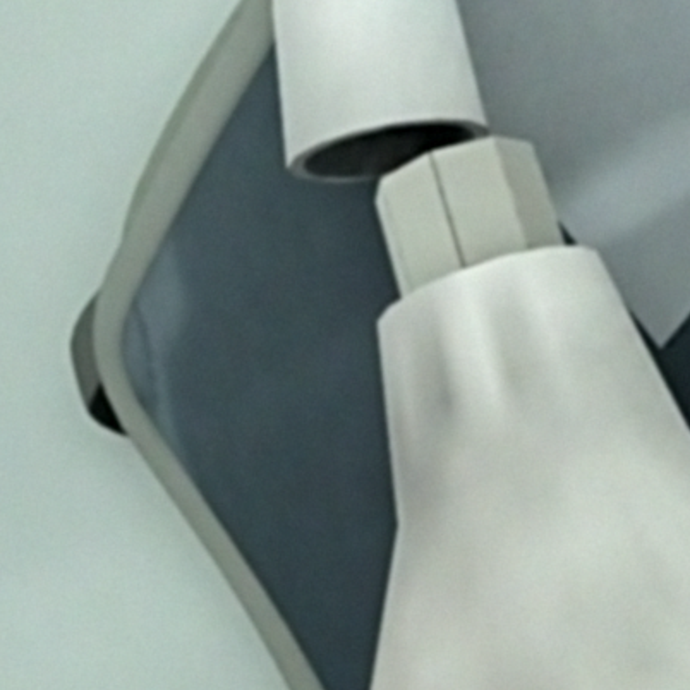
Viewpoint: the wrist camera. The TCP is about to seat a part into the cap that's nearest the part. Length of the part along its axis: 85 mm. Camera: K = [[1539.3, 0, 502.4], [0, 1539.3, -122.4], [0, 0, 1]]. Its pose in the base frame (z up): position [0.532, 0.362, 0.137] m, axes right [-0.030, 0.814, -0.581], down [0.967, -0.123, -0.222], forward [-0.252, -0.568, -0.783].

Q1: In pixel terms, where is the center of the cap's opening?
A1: (389, 151)
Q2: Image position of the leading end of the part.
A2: (453, 172)
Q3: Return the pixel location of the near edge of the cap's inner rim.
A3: (383, 129)
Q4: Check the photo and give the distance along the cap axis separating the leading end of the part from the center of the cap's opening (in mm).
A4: 4.5 mm
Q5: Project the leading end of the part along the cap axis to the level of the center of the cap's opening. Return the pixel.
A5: (442, 112)
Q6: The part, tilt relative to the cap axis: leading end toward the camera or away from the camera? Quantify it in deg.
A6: away, 5 degrees
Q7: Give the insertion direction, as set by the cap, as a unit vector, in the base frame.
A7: [-0.96, -0.27, 0.00]
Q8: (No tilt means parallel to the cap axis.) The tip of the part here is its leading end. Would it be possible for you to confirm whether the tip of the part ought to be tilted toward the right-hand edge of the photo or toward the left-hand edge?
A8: It ought to be tilted toward the right-hand edge.
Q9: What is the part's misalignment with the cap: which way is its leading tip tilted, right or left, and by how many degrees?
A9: Left, 6 degrees
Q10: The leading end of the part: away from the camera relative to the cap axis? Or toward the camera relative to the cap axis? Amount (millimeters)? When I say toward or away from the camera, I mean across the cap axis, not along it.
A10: toward, 8.4 mm
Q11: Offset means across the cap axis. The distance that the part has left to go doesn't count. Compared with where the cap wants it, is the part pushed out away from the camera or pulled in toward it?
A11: Pulled in
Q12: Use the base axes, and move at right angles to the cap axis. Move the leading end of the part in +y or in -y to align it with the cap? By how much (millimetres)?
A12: -y, 8.2 mm
